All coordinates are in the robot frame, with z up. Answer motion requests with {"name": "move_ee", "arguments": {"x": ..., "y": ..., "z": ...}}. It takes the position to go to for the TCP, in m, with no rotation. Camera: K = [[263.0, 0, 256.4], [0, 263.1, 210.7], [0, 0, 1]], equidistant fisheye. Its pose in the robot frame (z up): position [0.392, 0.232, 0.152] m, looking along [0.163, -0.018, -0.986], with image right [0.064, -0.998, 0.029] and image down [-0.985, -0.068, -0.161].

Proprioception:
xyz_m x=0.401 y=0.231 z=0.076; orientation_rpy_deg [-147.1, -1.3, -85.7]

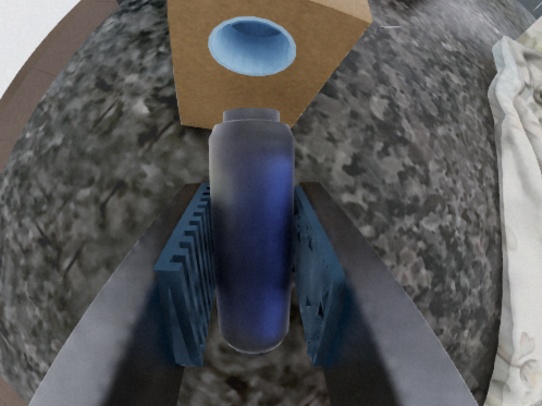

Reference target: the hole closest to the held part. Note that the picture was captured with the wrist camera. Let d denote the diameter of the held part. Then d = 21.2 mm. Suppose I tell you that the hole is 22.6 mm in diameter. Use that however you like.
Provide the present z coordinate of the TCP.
0.076 m

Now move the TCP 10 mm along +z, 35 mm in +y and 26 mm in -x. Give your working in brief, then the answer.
Now at x=0.401 y=0.231 z=0.076
Move by x=-0.026 y=0.035 z=0.010
x: 0.401 - 0.026 = 0.375
y: 0.231 + 0.035 = 0.266
z: 0.076 + 0.010 = 0.086
=> {"name": "move_ee", "arguments": {"x": 0.375, "y": 0.266, "z": 0.086}}

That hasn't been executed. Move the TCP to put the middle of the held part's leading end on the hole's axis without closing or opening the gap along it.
{"name": "move_ee", "arguments": {"x": 0.401, "y": 0.234, "z": 0.077}}
